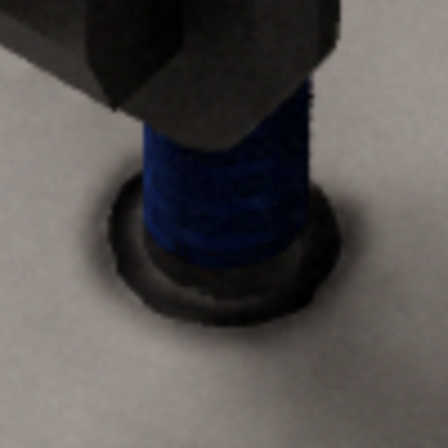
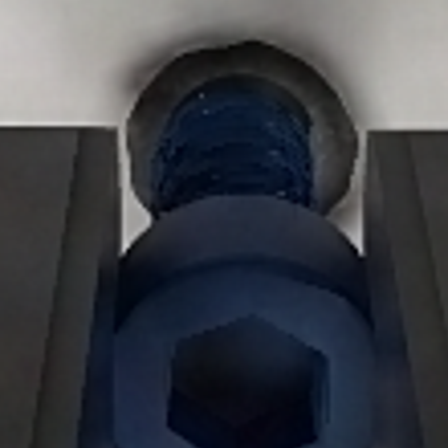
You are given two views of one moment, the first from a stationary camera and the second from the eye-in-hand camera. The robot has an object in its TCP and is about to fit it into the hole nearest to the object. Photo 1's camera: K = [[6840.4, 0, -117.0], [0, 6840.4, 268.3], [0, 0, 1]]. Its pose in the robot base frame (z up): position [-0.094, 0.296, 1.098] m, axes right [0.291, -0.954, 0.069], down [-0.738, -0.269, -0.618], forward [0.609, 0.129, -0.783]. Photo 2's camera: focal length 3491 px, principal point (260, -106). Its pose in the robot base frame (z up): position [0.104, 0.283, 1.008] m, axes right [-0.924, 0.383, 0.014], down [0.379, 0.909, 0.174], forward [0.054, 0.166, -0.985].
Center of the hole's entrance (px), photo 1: (222, 235)
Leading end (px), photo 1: (226, 214)
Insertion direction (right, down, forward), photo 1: [-0.07, 0.62, 0.78]
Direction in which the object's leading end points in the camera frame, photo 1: [0.03, 0.67, 0.74]
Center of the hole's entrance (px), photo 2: (240, 150)
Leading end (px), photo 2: (232, 160)
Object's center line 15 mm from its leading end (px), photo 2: (238, 276)
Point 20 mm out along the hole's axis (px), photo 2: (243, 258)
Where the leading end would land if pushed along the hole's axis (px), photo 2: (232, 155)
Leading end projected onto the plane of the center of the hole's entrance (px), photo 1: (223, 228)
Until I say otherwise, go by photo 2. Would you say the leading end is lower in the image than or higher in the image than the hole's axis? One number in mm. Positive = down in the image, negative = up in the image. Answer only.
+0.2
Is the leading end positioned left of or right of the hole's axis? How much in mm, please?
0.4 mm left
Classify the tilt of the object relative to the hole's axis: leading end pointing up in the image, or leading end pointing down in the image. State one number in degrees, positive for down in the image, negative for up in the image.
-7
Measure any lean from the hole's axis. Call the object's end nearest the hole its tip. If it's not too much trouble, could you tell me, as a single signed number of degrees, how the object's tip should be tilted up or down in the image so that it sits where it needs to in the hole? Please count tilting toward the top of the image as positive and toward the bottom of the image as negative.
-7°
